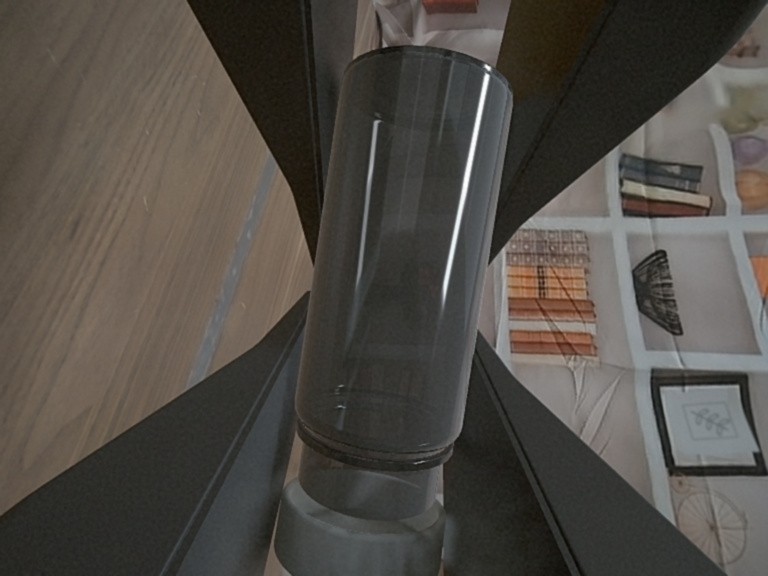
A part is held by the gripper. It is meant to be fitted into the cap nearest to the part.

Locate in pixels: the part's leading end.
[367, 479]
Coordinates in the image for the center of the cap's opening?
[365, 496]
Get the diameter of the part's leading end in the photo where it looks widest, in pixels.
140 px
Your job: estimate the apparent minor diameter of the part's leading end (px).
68 px
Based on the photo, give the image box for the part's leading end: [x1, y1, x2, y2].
[298, 449, 435, 520]
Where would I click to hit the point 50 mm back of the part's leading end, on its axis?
[402, 253]
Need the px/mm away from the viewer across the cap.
1.8
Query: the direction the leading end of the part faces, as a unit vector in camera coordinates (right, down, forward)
[-0.15, 0.99, 0.03]
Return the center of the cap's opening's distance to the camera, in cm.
10.2 cm
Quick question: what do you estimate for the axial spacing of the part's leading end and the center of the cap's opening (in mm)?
3.7 mm
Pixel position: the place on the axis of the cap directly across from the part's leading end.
[367, 479]
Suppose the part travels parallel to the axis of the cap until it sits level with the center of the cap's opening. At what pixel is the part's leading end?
[365, 496]
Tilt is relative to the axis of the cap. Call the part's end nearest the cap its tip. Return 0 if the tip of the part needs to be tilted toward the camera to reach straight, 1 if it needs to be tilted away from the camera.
0
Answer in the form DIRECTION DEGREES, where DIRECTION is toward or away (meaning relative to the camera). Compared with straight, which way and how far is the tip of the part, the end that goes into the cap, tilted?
away 8
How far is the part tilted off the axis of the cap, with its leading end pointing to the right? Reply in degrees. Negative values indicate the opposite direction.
0
